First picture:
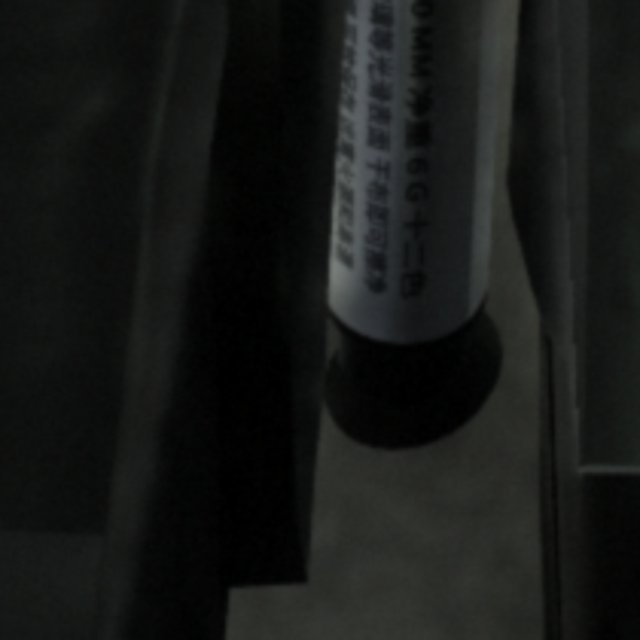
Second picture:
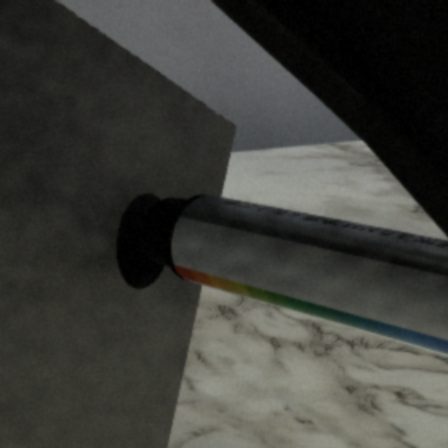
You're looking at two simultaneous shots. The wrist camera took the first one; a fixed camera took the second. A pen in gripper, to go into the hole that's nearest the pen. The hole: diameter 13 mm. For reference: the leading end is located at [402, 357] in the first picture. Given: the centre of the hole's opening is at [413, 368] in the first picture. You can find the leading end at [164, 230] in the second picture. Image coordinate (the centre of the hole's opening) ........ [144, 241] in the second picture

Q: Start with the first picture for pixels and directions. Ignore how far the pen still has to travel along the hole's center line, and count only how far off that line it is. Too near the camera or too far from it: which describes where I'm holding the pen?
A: Too near the camera.
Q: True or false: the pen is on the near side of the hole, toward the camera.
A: True
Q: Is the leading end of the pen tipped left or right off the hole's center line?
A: Left
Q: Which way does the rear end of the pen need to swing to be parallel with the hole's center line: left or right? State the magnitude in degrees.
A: Left, 15.5°
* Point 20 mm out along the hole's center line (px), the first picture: [337, 168]
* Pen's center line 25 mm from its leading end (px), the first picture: [411, 78]
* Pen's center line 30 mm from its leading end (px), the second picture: [345, 273]
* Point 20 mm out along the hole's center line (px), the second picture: [278, 255]
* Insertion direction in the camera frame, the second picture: [-0.77, -0.18, 0.62]
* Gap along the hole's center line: 3.5 mm
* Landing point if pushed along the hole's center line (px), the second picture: [143, 228]
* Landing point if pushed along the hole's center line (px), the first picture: [415, 391]
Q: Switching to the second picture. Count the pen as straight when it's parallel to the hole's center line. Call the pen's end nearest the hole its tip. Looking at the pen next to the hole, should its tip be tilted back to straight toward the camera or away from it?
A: Its tip should be tilted back toward the camera.
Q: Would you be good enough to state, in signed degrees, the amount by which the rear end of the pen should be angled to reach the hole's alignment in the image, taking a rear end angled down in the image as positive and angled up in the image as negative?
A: -5.5°
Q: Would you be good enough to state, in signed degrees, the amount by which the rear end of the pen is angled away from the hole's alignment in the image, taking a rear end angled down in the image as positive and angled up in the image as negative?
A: +5.5°
